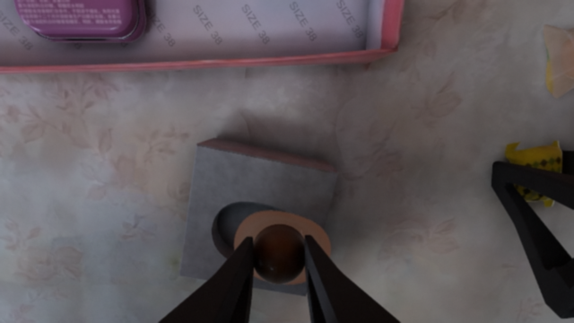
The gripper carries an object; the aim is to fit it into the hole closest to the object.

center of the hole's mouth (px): [257, 235]
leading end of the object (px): [282, 246]
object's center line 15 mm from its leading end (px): [283, 263]
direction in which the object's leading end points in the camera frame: [-0.02, -0.13, 0.99]
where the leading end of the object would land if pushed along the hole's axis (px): [282, 235]

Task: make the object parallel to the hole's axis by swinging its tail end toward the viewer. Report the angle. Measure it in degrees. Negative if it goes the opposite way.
-4.5

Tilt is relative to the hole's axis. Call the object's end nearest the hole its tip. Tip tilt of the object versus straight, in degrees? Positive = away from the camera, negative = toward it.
+4.5°

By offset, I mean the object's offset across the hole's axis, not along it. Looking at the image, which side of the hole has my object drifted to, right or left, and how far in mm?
Right, 13.9 mm
